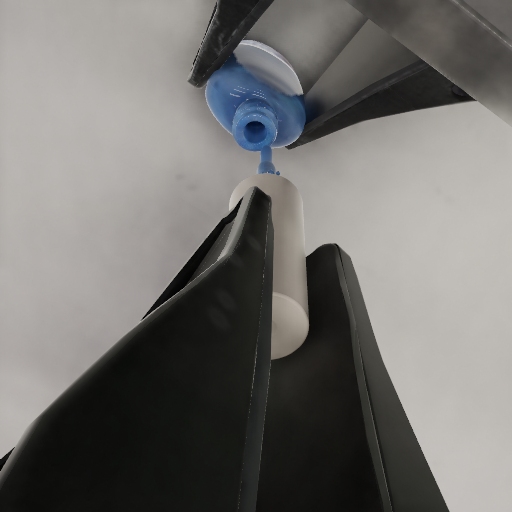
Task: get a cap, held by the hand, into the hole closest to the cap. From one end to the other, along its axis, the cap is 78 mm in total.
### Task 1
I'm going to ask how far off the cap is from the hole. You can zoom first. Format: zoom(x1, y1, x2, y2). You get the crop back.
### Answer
zoom(220, 90, 340, 210)
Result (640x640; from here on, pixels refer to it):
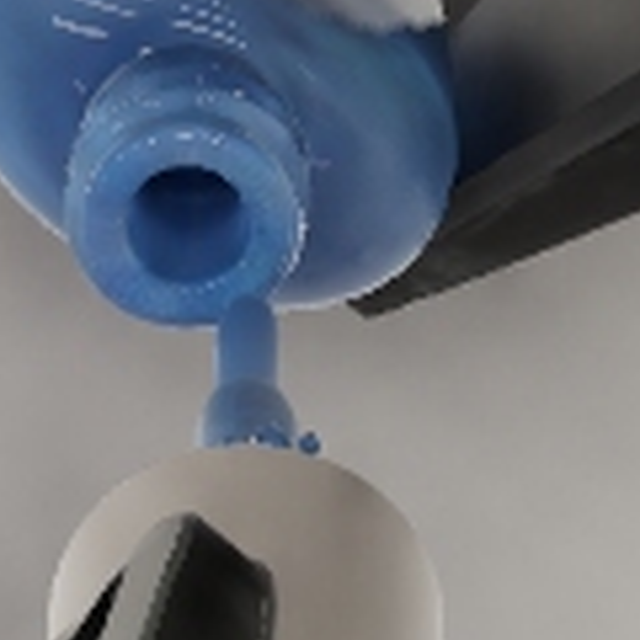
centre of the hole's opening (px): [187, 227]
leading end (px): [248, 305]
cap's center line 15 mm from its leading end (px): [247, 429]
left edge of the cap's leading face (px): [221, 305]
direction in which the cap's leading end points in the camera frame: [0.02, -0.54, 0.84]
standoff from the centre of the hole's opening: 1.7 mm
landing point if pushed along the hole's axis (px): [248, 292]
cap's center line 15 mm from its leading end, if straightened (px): [247, 430]
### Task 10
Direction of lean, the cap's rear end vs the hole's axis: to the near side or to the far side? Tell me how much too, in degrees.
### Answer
0.1° to the near side
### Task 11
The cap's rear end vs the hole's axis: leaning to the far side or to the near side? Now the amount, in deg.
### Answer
0.1° to the near side
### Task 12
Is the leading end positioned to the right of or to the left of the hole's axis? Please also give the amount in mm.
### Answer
3.3 mm right
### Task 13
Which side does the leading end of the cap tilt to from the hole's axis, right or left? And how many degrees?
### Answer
0.1° left
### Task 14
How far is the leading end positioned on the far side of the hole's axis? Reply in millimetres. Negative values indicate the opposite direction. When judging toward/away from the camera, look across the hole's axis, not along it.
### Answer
3.5
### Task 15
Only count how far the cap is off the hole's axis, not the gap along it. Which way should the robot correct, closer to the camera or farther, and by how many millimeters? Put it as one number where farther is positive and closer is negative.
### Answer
-3.5 mm
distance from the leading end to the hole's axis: 4.8 mm
